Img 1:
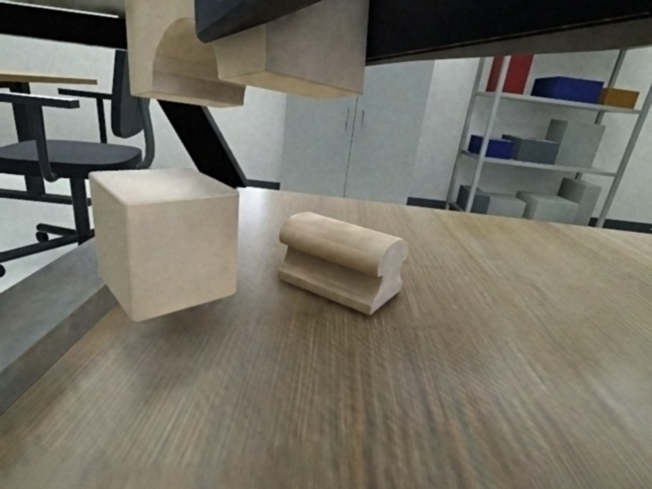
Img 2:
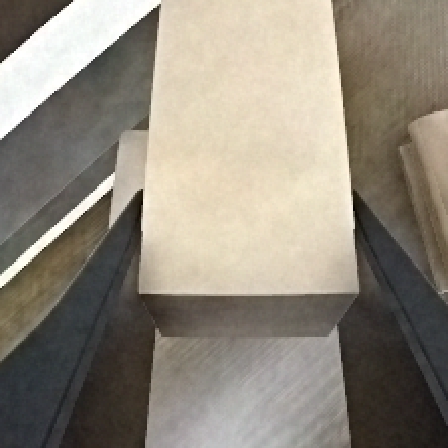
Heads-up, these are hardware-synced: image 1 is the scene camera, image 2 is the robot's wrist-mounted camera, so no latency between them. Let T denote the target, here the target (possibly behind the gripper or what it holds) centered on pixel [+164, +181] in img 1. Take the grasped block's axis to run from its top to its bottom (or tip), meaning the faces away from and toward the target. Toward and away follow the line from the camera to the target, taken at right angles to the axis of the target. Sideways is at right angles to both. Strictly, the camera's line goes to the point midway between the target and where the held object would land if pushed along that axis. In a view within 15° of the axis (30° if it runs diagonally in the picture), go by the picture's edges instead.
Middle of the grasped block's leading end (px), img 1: (235, 95)
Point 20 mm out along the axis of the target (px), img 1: (161, 98)
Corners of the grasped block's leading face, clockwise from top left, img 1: (130, 95), (264, 71), (363, 95), (219, 108)
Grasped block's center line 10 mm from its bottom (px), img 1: (234, 53)
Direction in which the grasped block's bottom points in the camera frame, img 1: [-0.05, 0.97, 0.22]
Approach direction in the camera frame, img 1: [-0.12, 0.93, 0.36]
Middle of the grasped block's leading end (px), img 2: (244, 177)
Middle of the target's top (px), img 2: (171, 192)
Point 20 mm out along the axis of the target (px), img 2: (156, 164)
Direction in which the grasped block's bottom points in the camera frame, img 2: [-0.04, 0.52, 0.86]
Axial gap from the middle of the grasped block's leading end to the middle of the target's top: 22 mm
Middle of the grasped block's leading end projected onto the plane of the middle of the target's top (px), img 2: (248, 206)
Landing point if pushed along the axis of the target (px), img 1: (232, 180)
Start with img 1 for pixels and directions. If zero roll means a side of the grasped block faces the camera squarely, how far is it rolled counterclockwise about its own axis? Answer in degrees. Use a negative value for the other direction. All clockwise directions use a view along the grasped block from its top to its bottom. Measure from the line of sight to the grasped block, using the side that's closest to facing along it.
34
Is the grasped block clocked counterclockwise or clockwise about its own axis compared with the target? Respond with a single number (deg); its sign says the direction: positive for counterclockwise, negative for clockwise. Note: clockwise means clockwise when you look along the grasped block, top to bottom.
3
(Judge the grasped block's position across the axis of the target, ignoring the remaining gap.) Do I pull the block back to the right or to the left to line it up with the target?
left
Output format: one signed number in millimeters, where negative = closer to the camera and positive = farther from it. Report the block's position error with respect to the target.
5
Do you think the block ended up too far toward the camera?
No
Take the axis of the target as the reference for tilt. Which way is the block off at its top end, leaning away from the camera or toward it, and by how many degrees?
Away from the camera, 9°
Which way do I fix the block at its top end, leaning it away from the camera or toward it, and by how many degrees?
Toward the camera, 9°
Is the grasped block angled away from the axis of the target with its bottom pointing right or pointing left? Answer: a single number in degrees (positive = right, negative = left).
1
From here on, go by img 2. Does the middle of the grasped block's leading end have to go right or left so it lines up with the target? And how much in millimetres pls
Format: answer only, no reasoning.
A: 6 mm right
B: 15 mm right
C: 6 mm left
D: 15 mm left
D
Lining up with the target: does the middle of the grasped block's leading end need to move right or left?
Left
